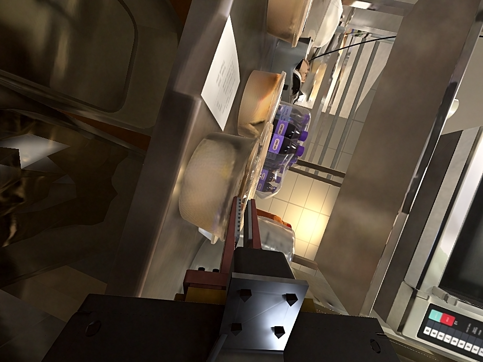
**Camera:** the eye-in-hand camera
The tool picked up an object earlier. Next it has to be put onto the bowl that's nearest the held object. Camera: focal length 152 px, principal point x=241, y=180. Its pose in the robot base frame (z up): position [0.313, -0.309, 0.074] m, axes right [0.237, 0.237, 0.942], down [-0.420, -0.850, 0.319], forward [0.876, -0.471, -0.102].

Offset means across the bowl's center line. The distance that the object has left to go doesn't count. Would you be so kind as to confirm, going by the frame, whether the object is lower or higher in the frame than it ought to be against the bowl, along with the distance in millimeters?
Higher, 20.4 mm
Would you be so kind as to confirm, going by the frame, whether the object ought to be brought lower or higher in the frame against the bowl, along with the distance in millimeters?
Lower, 20.4 mm
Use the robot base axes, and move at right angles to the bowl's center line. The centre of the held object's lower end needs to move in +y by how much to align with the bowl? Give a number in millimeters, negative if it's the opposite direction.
-17.9
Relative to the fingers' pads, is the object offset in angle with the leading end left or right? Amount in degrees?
Can't tell exactly from this view: somewhere between 79° left and 34° left. I'd look again from closer, or from another side.
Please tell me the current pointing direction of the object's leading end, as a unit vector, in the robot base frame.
[0.02, -0.04, -1.00]
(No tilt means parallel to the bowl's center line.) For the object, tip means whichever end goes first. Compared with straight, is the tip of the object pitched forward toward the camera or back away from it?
The tip is pitched back away from the camera.
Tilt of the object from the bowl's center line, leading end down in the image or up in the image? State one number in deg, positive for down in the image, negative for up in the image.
1
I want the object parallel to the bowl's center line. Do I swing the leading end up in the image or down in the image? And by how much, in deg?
up, 1°
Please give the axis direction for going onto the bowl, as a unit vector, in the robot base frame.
[0.00, 0.00, -1.00]
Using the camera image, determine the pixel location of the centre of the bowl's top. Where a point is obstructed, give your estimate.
x=242, y=189
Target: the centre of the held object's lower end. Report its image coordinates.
x=252, y=177
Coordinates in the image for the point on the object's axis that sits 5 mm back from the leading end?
x=256, y=178
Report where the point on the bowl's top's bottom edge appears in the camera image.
x=226, y=238
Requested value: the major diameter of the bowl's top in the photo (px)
110 px
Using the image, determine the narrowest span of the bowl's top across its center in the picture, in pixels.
9 px
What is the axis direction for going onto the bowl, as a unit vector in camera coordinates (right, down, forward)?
[-0.94, -0.32, 0.10]
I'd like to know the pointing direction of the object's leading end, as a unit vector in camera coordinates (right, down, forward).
[-0.95, -0.29, 0.14]
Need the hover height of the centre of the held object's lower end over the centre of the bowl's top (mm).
7.7 mm
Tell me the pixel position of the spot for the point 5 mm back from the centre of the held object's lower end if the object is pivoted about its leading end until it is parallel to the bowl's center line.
x=256, y=178
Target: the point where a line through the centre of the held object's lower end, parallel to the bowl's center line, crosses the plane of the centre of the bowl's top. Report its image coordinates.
x=247, y=175
